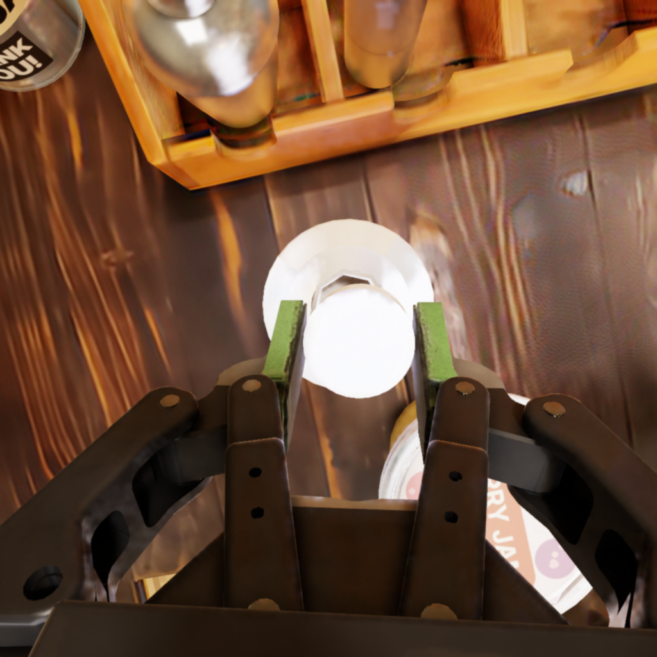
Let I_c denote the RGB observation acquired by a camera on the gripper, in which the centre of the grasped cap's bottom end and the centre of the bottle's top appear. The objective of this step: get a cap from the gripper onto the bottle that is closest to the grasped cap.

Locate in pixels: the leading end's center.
(360, 333)
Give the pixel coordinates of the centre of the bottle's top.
(349, 308)
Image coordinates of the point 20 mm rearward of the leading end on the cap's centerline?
(358, 345)
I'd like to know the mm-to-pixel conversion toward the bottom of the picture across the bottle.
2.9
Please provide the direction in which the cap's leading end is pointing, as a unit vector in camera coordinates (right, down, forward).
[0.09, -0.16, 0.98]
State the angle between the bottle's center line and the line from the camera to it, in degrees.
1°
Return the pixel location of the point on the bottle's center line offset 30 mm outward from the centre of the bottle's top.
(350, 310)
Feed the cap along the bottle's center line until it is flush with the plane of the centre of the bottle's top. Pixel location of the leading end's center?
(359, 332)
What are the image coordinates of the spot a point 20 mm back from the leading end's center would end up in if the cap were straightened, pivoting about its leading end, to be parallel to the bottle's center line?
(362, 338)
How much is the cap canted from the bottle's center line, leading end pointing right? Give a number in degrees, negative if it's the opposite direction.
3
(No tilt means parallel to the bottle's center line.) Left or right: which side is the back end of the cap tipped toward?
Left
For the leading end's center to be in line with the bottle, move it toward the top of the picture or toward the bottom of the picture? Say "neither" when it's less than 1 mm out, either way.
Up
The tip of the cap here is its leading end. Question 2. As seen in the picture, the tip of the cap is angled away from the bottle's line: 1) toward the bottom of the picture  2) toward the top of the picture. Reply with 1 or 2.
2
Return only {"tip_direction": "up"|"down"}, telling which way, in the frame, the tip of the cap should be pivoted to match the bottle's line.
{"tip_direction": "down"}
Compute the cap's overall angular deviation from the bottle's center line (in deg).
7°
